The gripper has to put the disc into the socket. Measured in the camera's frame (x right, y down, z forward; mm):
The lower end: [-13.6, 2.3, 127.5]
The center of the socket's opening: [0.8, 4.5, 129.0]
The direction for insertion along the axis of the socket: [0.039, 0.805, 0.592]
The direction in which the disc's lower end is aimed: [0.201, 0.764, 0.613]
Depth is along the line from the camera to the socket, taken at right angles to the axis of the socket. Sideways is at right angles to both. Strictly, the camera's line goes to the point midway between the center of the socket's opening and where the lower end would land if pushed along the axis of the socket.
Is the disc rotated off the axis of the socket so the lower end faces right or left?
right

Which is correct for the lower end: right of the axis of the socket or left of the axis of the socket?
left

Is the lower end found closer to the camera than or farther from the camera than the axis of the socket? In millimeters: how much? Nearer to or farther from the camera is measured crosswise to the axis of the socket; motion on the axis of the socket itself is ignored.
farther, 1.4 mm

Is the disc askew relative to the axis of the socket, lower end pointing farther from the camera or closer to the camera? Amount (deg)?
farther, 1.5°
